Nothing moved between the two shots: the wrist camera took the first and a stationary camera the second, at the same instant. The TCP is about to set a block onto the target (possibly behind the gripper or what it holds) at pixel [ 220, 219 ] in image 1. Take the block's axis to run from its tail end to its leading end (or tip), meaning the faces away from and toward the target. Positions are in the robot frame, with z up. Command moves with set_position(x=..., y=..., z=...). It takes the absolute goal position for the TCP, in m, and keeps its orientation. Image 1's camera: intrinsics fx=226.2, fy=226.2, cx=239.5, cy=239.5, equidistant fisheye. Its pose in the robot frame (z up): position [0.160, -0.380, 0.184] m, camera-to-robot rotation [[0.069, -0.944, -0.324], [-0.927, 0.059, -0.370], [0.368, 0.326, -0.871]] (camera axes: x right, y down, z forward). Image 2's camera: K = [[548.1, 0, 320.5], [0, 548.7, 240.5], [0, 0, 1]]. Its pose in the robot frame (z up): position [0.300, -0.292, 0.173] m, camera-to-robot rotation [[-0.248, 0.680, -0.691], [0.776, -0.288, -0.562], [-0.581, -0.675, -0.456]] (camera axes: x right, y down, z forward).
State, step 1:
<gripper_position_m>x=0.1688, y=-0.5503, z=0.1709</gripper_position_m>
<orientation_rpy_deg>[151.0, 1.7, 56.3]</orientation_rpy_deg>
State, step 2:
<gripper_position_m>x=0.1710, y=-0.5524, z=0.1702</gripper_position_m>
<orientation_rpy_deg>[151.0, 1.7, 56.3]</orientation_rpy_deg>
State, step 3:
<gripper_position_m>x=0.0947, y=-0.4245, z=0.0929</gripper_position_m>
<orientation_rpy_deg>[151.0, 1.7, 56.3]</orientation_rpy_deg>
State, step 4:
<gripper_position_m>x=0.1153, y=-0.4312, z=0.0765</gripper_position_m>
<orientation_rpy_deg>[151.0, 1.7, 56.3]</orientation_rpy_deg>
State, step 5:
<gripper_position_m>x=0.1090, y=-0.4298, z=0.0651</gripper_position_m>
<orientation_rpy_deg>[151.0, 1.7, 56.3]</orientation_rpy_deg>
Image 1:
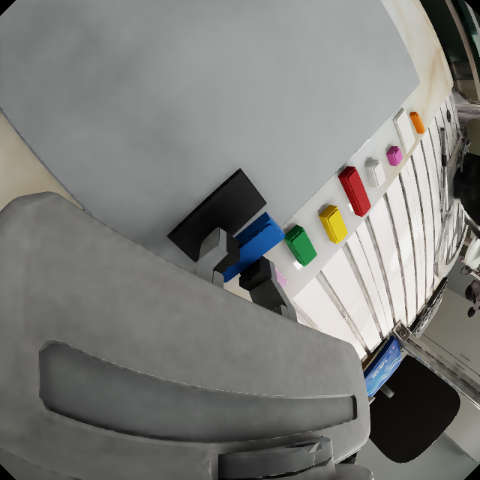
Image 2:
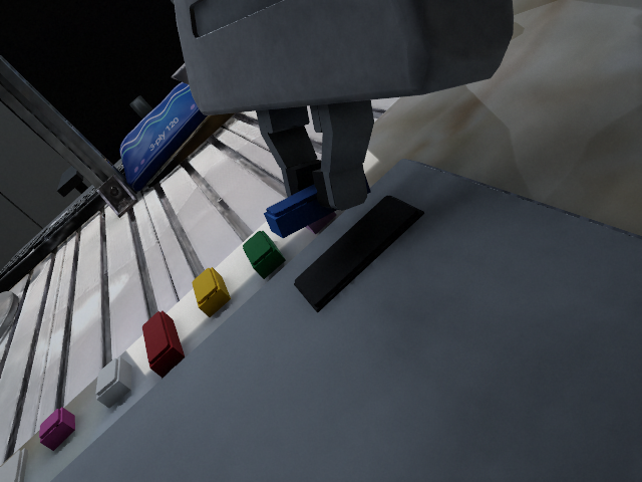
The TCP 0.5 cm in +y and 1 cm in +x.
set_position(x=0.1190, y=-0.4248, z=0.0651)

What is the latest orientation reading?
[151.0, 1.7, 56.3]

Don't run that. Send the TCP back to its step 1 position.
set_position(x=0.1688, y=-0.5503, z=0.1709)

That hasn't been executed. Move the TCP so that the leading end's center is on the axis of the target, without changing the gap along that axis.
set_position(x=0.1210, y=-0.4196, z=0.0651)
